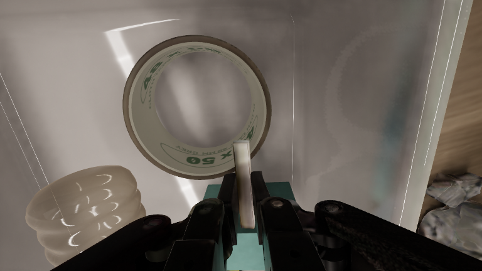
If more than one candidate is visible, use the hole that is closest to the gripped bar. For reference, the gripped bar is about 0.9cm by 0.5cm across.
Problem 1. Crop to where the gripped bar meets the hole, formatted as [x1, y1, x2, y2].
[200, 160, 300, 260]
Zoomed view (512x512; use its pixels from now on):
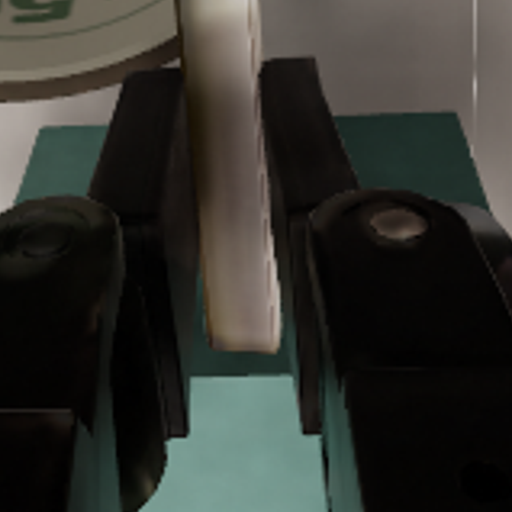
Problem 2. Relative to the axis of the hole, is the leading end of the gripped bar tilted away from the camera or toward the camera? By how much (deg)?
Away, 0.6°
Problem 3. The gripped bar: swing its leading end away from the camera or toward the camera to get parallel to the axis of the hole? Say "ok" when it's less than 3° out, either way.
ok
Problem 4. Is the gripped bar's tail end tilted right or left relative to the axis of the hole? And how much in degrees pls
Left, 0.6°
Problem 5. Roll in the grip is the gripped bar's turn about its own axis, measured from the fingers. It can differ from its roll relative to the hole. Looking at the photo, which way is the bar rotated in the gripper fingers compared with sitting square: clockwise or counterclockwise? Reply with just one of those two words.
clockwise
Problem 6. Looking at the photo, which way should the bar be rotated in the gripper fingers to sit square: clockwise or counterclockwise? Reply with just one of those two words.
counterclockwise
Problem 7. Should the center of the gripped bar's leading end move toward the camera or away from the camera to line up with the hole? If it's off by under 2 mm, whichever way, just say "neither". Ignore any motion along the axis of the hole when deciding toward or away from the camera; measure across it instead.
Away
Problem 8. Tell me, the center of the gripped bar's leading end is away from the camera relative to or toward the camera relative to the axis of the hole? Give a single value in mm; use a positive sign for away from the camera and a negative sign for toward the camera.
-6.1
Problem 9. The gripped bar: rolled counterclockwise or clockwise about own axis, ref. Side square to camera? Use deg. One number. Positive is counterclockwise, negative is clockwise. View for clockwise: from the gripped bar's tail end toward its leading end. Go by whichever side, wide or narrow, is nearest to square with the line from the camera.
-10.4
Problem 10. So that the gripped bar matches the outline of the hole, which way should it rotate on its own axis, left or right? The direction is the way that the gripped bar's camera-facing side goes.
Right
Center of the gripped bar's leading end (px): (245, 339)
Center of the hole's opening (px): (242, 319)
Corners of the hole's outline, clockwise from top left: (205, 303), (281, 301), (282, 335), (203, 337)
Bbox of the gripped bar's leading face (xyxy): [207, 322, 282, 356]
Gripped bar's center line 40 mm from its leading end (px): (221, 61)
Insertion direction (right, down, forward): [0.07, 0.94, 0.32]
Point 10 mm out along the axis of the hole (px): (238, 257)
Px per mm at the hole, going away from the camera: 5.5
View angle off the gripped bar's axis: 46.3°
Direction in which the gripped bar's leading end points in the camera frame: [0.08, 0.94, 0.33]
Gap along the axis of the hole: 2.4 mm
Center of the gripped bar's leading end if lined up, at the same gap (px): (241, 304)
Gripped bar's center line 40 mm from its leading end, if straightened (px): (225, 59)
